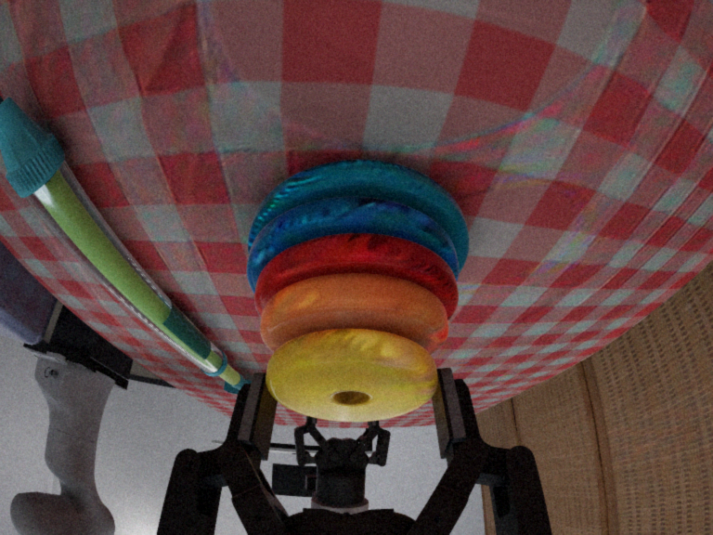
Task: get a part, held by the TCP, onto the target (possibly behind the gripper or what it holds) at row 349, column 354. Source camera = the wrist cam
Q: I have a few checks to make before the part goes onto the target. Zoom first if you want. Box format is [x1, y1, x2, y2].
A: [190, 140, 540, 490]
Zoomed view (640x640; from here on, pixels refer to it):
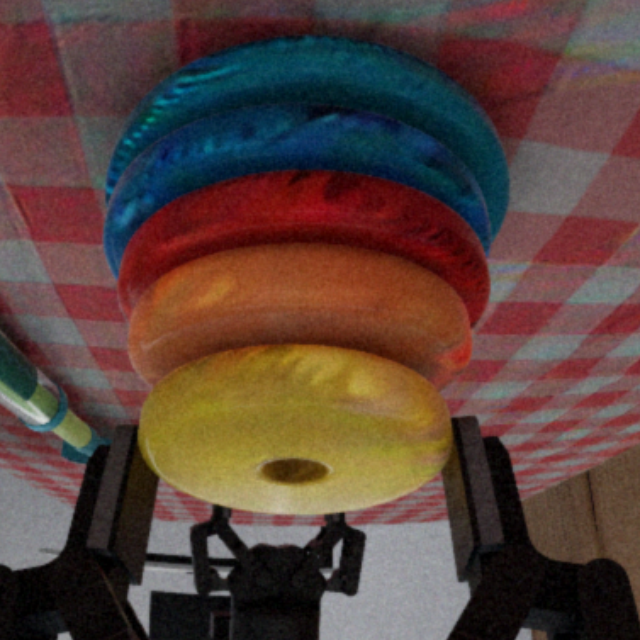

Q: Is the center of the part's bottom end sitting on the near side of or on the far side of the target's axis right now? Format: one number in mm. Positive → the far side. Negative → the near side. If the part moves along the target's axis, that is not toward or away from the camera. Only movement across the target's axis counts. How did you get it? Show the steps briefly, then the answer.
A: Leading end at (295, 421), target at (300, 381)
Gap along the axis ≈ 8.8 mm
Pushed straight on, it lands at (295, 389)
Its miss has a component of 7.9 px to the far side
Scale that way ≈ 1.31 px/mm
Offset = 7.9 / 1.31 = 6.0 mm
Final answer: 6.0

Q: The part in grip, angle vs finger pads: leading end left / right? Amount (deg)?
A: 0 degrees

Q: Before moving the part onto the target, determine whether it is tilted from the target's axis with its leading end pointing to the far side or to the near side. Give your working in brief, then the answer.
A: If it were straight, the part would be seen about 74° from end-on
It's seen about 63° from end-on
Its back end leans 74 - 63 = 11° to the near side, so its leading end points to the far side
Final answer: Far side
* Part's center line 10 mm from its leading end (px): (295, 456)
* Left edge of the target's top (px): (137, 378)
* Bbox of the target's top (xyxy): [132, 305, 466, 426]
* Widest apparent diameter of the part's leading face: 293 px
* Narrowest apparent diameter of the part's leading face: 135 px
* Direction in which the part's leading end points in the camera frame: [0.00, -0.70, 0.71]
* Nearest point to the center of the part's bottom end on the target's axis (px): (300, 414)
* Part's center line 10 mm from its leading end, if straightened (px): (295, 459)
